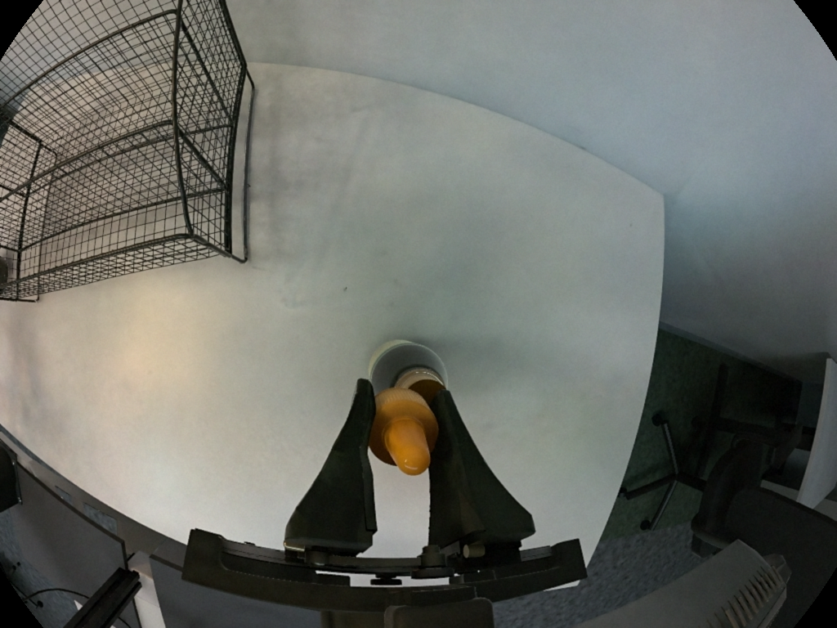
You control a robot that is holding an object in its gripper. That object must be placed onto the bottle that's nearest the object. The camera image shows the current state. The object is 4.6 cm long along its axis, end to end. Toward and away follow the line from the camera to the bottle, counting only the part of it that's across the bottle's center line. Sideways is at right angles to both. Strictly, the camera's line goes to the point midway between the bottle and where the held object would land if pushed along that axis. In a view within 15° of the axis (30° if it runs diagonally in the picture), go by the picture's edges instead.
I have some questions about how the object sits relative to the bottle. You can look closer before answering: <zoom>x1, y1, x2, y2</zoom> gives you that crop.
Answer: <zoom>320, 340, 500, 520</zoom>
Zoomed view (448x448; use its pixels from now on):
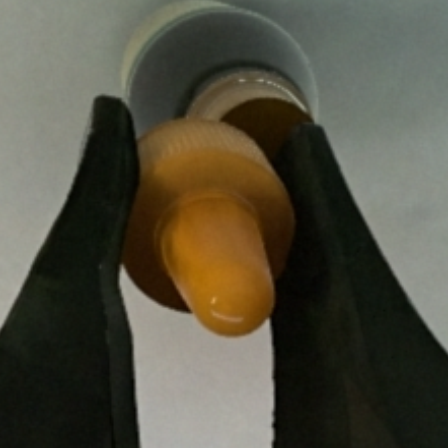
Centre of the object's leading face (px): (191, 197)
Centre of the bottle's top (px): (265, 156)
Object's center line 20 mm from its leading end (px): (208, 239)
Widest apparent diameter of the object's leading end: 167 px
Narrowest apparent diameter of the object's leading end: 153 px
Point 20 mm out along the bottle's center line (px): (285, 179)
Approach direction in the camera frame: [-0.16, 0.04, 0.99]
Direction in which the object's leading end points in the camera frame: [-0.20, -0.04, 0.98]
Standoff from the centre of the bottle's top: 19.4 mm
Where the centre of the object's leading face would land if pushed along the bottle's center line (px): (182, 172)
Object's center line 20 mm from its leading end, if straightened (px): (203, 229)

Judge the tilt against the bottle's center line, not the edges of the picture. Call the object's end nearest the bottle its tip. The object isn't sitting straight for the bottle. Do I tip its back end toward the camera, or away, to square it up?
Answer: Toward

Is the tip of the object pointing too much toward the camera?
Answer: Yes
